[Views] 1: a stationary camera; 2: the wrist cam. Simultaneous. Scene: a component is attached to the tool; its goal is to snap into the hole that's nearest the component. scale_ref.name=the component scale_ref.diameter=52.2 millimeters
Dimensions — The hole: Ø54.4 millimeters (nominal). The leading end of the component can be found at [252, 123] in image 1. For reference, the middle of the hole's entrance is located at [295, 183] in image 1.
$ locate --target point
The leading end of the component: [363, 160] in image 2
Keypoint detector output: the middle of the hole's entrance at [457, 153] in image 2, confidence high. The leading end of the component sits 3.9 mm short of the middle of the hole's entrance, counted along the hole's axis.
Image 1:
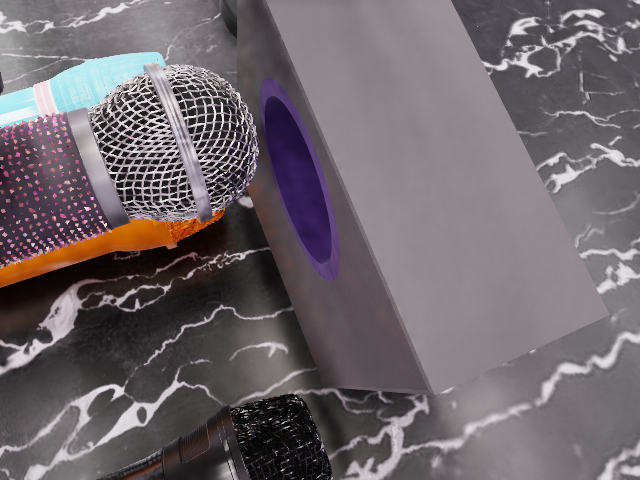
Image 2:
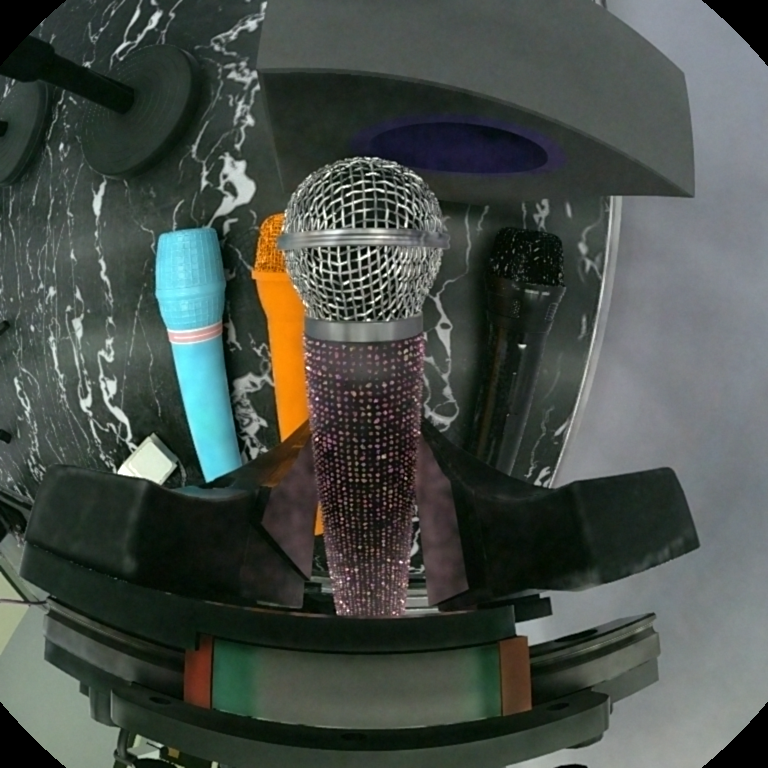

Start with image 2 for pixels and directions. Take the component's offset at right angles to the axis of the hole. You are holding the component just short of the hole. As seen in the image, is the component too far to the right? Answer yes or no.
No
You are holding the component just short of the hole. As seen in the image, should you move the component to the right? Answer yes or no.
Yes
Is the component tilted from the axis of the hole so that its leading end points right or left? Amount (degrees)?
1.4° left
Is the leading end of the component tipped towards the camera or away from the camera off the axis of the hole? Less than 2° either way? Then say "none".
none
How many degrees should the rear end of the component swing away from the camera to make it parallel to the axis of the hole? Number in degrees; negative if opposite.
0.6
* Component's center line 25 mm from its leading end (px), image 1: [180, 145]
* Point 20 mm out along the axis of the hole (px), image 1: [234, 202]
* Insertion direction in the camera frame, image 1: [0.91, -0.33, 0.24]
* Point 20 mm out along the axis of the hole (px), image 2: [455, 214]
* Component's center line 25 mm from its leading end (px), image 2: [362, 238]
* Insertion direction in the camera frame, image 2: [0.03, -0.92, -0.39]
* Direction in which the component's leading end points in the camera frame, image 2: [0.01, -0.93, -0.37]
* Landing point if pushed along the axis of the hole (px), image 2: [363, 148]
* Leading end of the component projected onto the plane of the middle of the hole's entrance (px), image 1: [263, 120]
